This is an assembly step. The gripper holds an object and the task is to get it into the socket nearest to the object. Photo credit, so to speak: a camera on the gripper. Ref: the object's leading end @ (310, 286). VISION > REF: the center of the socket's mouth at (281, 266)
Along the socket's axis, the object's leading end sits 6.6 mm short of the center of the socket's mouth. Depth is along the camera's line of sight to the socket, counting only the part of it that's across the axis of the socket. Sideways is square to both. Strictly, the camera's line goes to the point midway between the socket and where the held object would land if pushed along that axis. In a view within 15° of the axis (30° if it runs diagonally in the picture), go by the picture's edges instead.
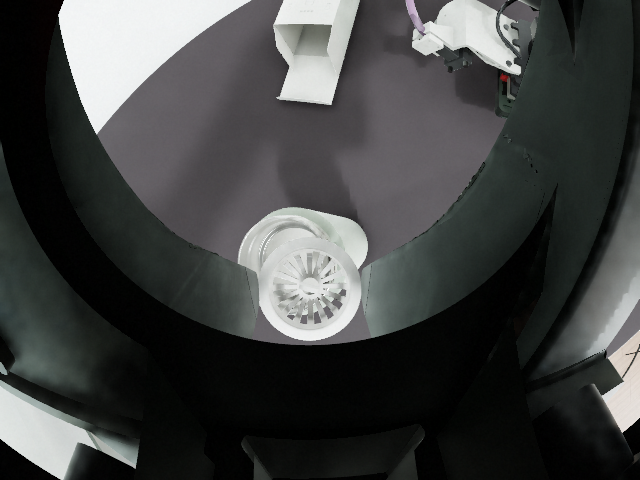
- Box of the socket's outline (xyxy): [239, 217, 328, 312]
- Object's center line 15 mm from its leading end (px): (309, 289)
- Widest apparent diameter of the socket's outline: 96 px
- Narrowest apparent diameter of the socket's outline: 87 px
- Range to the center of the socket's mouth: 14.3 cm
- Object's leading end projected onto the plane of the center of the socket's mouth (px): (313, 283)
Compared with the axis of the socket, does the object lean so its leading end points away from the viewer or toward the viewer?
Away
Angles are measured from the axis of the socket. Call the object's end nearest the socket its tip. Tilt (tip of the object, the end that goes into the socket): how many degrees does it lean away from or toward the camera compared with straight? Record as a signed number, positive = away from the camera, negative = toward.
16°
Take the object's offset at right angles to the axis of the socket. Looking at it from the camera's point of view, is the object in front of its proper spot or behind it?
front
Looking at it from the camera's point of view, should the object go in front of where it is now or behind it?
behind
